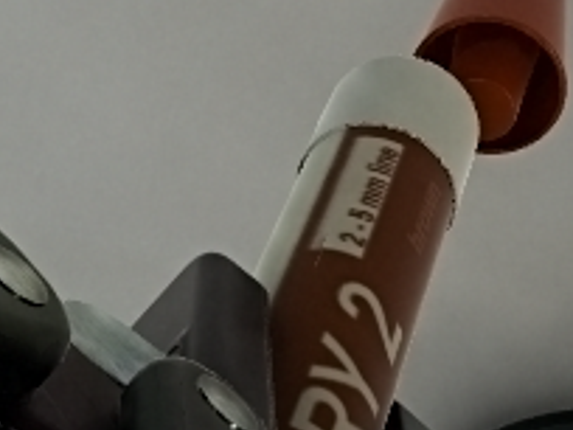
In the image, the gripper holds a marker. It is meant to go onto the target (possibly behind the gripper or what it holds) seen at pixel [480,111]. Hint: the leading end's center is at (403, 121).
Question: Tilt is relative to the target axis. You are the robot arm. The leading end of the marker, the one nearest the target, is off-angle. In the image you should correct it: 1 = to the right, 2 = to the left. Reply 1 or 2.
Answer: 2
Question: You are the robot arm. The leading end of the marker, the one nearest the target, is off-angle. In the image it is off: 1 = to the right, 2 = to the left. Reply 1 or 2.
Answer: 1
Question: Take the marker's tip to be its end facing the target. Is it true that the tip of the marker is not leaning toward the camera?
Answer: Yes
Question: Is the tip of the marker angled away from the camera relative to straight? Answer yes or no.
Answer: yes
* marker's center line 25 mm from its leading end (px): (361, 235)
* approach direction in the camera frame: [0.22, -0.60, 0.77]
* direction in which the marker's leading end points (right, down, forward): [0.24, -0.56, 0.79]
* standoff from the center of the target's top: 4 mm
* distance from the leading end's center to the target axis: 8 mm
